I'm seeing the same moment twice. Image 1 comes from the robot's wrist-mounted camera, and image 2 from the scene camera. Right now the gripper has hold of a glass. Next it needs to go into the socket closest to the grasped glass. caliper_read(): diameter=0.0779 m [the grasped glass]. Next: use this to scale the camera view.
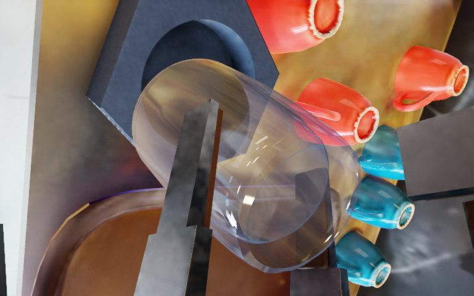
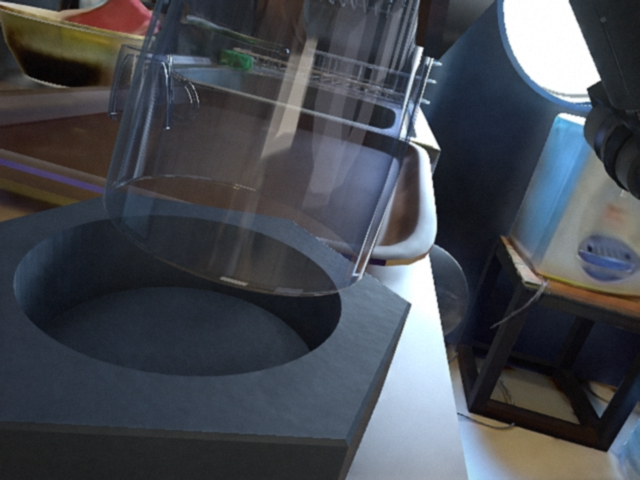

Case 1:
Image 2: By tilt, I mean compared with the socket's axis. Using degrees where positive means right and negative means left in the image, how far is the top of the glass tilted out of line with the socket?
6.2°
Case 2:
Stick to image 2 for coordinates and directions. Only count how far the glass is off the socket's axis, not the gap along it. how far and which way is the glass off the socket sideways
10.9 mm right
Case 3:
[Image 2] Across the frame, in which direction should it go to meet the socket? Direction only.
left
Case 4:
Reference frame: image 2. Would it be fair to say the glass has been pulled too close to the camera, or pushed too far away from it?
pushed
